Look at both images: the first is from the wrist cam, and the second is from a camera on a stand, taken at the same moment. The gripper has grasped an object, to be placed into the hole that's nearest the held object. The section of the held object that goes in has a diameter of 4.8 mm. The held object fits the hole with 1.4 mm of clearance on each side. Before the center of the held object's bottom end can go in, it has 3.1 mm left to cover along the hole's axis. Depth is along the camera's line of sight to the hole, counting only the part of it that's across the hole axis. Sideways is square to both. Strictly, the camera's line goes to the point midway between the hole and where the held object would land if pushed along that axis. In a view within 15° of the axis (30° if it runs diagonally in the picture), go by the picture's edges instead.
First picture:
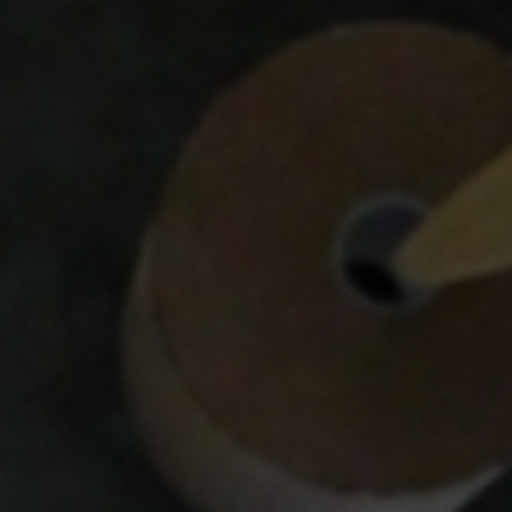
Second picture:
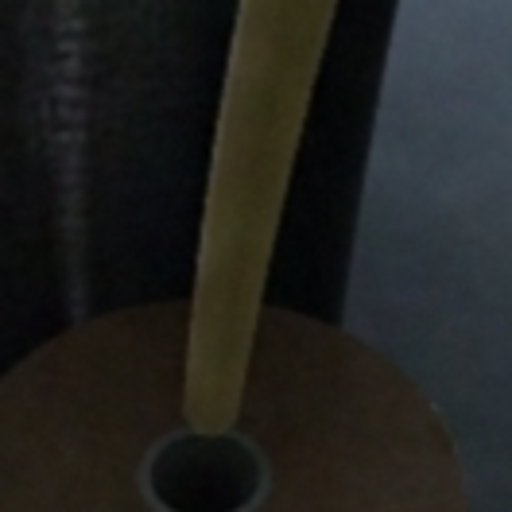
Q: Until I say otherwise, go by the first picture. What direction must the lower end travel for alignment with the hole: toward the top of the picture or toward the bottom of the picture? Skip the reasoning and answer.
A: up
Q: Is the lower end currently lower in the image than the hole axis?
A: yes
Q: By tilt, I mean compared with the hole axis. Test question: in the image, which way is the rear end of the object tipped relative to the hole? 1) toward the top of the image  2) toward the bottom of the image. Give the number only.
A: 2
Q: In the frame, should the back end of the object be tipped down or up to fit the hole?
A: up
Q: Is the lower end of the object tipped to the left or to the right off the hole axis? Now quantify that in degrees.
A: 1° right
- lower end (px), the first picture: (417, 261)
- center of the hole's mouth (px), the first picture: (391, 254)
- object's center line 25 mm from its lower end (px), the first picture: (446, 246)
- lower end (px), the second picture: (208, 421)
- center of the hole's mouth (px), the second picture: (205, 474)
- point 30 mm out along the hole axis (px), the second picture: (213, 81)
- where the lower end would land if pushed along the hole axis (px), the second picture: (209, 452)
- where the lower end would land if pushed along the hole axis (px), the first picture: (413, 267)
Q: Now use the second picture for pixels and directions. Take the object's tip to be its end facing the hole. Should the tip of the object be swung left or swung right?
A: It should be swung right.
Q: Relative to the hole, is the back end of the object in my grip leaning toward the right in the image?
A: Yes
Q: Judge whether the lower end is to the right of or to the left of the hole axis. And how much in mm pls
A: 0.3 mm right
